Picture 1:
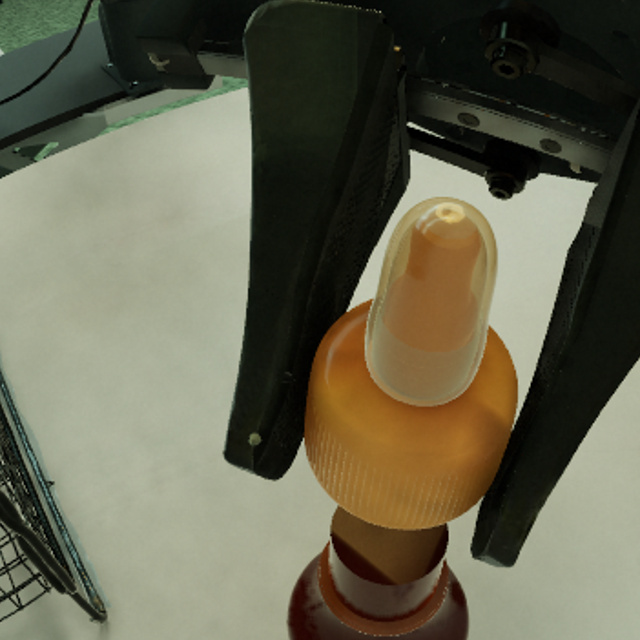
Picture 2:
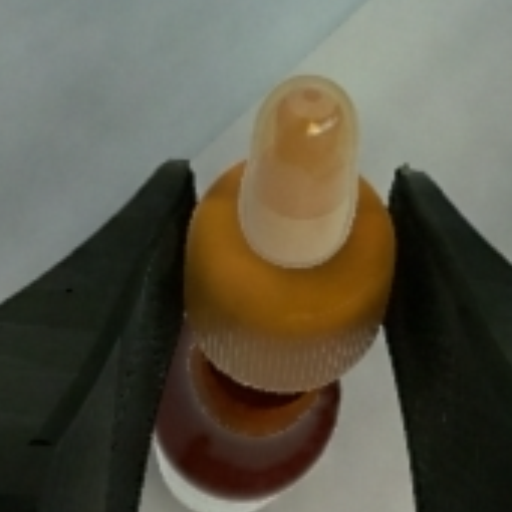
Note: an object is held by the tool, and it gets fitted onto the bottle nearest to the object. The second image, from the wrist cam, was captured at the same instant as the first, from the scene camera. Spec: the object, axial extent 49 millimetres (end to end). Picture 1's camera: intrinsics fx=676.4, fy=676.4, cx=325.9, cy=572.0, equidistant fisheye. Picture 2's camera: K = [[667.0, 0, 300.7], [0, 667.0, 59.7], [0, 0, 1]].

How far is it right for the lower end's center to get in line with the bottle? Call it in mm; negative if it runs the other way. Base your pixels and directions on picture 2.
0.0
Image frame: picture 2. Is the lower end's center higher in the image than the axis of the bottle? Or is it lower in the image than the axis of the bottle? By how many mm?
Higher, 0.1 mm
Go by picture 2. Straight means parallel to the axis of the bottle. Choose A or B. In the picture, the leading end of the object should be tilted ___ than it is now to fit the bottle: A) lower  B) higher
B
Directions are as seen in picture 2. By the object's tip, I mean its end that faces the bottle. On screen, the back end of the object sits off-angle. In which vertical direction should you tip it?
Down
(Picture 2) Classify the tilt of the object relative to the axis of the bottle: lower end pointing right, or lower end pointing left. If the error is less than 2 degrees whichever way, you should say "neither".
Right
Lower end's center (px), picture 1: (403, 437)
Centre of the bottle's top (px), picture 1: (390, 531)
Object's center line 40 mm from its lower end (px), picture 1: (439, 281)
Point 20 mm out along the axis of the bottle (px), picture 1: (397, 478)
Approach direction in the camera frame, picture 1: [0.01, 0.42, 0.91]
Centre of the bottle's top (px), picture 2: (266, 341)
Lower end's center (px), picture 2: (285, 288)
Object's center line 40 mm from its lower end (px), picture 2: (302, 132)
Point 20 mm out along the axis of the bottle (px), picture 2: (277, 311)
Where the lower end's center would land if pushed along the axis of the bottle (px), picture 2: (266, 340)
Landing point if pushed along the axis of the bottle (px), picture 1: (389, 531)
